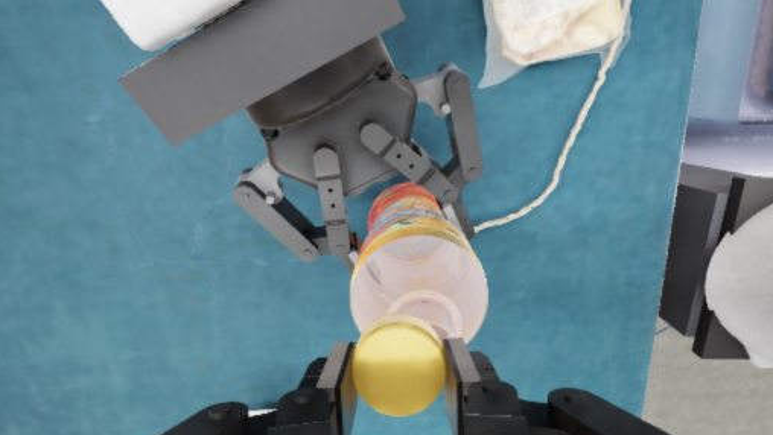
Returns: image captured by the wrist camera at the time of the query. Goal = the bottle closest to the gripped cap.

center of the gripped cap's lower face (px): (399, 355)
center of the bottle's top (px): (425, 351)
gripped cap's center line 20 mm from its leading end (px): (399, 370)
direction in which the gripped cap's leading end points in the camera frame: [-0.03, -0.03, 1.00]
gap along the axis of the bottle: 7 mm
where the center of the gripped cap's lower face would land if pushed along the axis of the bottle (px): (399, 345)
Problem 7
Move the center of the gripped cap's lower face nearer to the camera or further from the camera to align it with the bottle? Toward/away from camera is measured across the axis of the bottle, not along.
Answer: further
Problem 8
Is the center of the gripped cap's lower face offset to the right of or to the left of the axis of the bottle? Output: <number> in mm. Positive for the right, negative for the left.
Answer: -10
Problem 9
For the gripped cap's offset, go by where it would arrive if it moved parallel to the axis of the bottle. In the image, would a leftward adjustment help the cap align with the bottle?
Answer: No
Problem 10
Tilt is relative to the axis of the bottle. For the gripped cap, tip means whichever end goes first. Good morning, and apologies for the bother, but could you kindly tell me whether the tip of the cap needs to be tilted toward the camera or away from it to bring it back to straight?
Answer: Toward
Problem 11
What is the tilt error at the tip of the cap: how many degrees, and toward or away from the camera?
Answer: 16° away from the camera
